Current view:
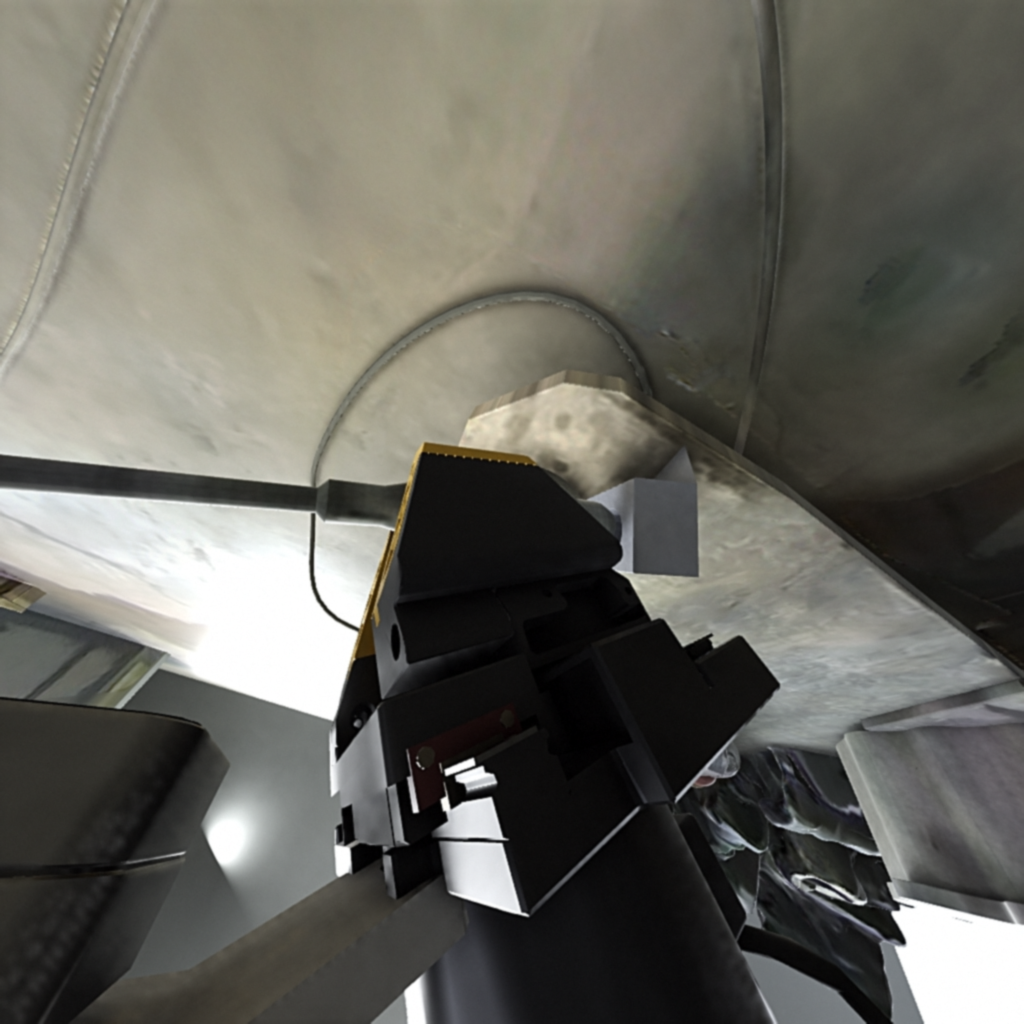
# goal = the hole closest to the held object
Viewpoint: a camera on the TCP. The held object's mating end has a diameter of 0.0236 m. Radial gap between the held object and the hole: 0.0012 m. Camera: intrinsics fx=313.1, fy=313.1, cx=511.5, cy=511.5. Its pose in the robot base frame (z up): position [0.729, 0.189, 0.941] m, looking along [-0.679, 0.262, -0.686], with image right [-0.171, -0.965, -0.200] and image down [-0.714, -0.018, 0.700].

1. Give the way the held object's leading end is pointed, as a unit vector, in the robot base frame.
[-0.56, -0.68, -0.47]

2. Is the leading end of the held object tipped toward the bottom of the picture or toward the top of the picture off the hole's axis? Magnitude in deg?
0°

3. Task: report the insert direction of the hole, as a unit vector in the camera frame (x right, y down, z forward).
[0.99, 0.08, 0.13]

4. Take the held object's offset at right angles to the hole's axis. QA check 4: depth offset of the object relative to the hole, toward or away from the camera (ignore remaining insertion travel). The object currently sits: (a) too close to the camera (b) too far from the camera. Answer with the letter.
a

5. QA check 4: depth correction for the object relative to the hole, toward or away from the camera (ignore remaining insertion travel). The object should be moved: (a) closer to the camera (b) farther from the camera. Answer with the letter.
b

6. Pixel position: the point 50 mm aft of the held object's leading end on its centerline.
[523, 518]

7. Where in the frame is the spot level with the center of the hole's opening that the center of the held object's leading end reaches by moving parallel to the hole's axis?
[614, 526]

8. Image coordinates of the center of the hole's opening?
[610, 532]

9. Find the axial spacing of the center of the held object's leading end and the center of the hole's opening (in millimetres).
6.9 mm

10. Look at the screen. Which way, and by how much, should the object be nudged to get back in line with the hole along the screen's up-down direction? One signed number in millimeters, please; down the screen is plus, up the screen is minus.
+3.1 mm

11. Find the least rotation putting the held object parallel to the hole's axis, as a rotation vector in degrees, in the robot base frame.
[-17, 1, 18]

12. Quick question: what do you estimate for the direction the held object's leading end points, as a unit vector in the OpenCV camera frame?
[0.84, 0.08, 0.53]

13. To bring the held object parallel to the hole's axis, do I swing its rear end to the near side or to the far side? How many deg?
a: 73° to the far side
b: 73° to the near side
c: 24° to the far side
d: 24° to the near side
c

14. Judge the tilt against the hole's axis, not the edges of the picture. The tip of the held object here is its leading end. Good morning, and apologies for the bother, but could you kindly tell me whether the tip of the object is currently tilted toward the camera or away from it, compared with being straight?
Away

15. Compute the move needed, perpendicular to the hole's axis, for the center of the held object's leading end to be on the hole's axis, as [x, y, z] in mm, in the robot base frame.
[-5.3, 2.0, -0.8]

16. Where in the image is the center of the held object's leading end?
[602, 525]

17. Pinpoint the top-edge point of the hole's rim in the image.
[611, 507]
